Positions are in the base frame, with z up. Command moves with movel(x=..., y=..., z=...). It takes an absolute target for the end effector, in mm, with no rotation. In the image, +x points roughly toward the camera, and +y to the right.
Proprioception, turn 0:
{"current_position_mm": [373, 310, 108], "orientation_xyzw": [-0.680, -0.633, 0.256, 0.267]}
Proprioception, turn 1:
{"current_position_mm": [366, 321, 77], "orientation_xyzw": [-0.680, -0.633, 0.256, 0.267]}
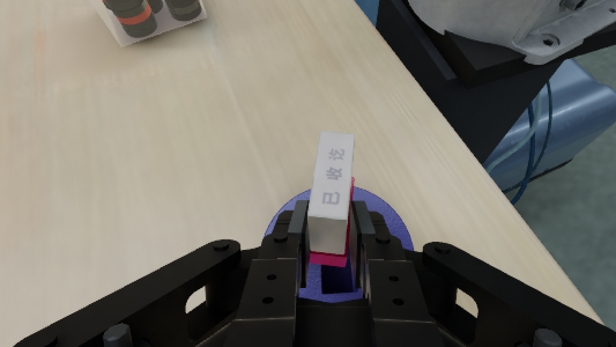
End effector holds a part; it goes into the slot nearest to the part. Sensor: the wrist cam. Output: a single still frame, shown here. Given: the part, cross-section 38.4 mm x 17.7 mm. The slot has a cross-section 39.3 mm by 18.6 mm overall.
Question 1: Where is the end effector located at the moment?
[366, 321, 77]
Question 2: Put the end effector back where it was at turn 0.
movel(x=373, y=310, z=108)
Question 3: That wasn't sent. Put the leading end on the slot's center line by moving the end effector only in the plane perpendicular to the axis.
movel(x=376, y=324, z=77)
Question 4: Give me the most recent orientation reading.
[-0.680, -0.633, 0.256, 0.267]
